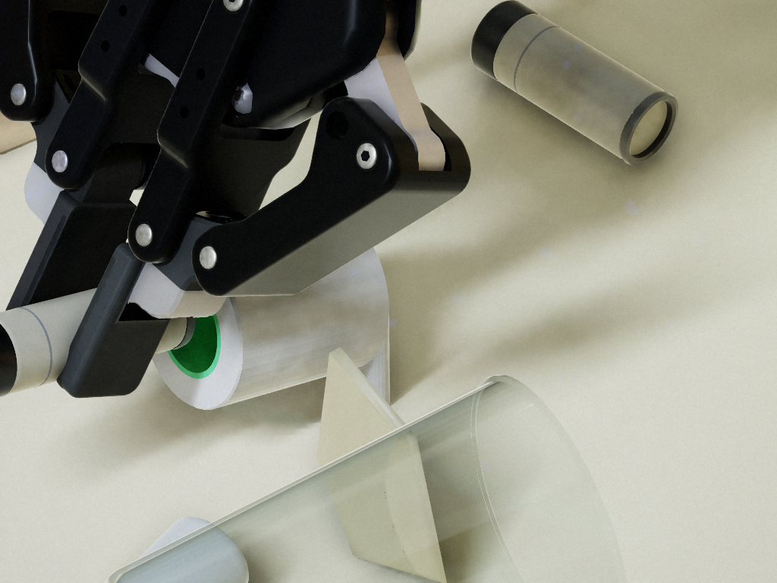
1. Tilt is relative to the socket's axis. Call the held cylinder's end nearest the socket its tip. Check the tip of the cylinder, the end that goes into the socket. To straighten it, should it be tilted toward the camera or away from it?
Toward the camera

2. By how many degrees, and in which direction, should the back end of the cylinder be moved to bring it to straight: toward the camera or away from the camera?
3.9°, away from the camera

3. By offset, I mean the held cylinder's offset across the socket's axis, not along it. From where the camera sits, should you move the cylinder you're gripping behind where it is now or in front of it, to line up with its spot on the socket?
Behind

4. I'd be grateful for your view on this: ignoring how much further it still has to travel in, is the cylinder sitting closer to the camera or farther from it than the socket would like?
closer

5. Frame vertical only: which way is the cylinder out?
Toward the top

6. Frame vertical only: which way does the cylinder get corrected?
Toward the bottom
